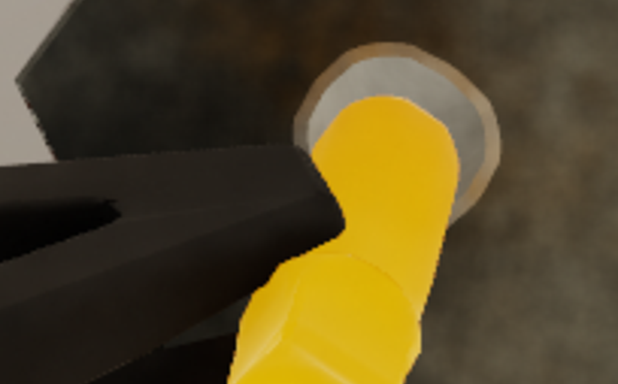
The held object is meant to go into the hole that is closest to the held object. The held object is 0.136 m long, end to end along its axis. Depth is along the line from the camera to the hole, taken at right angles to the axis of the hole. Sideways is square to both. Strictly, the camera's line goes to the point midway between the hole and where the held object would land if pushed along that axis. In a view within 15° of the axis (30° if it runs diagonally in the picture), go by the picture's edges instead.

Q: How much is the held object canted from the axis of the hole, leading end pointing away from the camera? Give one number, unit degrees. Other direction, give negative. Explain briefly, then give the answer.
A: Leading end at (390, 151)
30 mm back along its center line: (335, 324)
If it were straight, that would be at (314, 305)
The difference has a component of 8.5 px further from the camera
At about 12.37 px/mm, that's 8.5 / 12.37 = 0.7 mm
Its tail end leans asin(0.7 / 30) = 1° that way, so its leading end points nearer to the camera
So: -1
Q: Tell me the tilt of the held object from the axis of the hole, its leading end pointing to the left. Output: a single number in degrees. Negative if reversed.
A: 4
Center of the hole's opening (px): (396, 140)
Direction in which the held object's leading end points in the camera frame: [0.05, -0.41, 0.91]
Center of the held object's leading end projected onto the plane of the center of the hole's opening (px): (394, 142)
